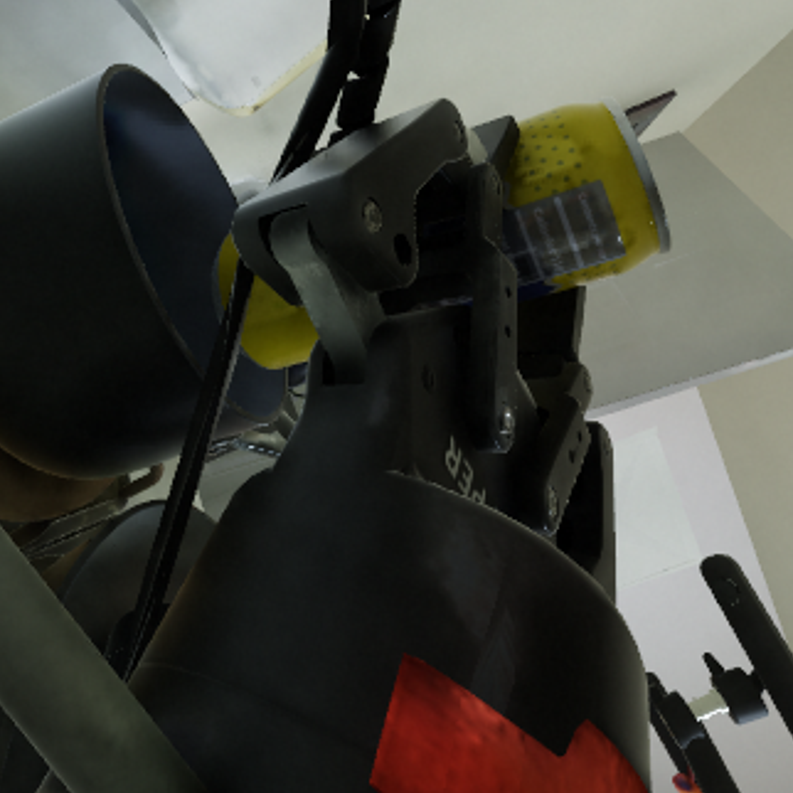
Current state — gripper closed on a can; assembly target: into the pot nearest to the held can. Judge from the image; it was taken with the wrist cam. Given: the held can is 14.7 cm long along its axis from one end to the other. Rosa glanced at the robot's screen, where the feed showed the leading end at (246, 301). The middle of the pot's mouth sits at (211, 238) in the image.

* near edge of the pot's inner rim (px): (138, 253)
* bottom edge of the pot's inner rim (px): (280, 404)
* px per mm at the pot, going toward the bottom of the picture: 2.2
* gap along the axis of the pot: 10.6 mm
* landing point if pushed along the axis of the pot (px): (222, 311)
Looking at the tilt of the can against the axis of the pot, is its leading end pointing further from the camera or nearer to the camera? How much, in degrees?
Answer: further, 15.4°
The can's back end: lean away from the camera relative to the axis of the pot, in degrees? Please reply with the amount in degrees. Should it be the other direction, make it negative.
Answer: -15.4
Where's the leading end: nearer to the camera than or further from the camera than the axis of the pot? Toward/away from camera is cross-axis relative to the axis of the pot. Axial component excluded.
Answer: nearer
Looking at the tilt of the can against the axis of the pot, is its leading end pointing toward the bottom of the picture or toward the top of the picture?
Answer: up
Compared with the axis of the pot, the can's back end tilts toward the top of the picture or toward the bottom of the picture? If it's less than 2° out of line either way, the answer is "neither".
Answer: down
